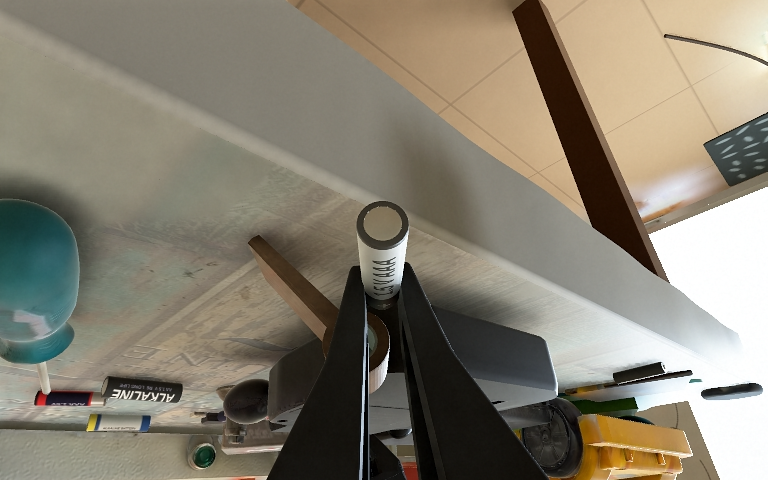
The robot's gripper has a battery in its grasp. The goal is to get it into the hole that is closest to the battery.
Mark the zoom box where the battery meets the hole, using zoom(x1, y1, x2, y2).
zoom(240, 190, 460, 410)
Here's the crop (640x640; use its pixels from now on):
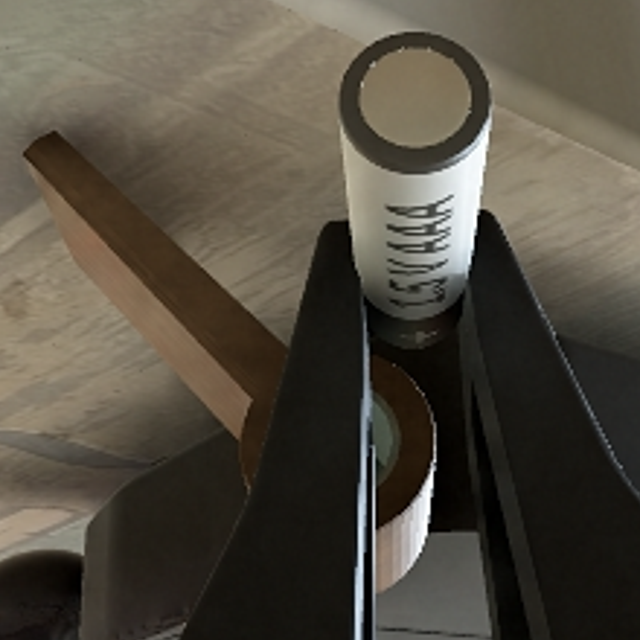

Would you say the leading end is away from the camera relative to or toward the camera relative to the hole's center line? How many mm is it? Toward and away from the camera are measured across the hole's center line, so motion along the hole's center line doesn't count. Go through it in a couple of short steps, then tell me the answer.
Leading end at (412, 302), hole at (337, 439)
Gap along the axis ≈ 20.1 mm
Pushed straight in, it lands at (408, 375)
Its miss has a component of 62.0 px away from the camera
Scale that way ≈ 8.82 px/mm
Offset = 62.0 / 8.82 = 7.0 mm
Final answer: 7.0 mm away

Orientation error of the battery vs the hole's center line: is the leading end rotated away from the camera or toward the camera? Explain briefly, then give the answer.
If it were straight, the battery would be seen about 24° from end-on
It's seen about 18° from end-on
Its tail end leans 24 - 18 = 6° toward the camera, so its leading end points away from the camera
Final answer: Away

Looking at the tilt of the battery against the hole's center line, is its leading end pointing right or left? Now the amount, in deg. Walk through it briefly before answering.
Leading end at (412, 302)
30 mm back along its center line: (413, 180)
If it were straight, that would be at (418, 146)
The difference has a component of 6.6 px left
At about 13.04 px/mm, that's 6.6 / 13.04 = 0.5 mm
Its tail end leans asin(0.5 / 30) = 1° that way, so its leading end points right
Final answer: 1° right
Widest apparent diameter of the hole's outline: 108 px
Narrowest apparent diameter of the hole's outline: 104 px
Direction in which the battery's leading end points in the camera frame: [-0.01, 0.42, 0.91]
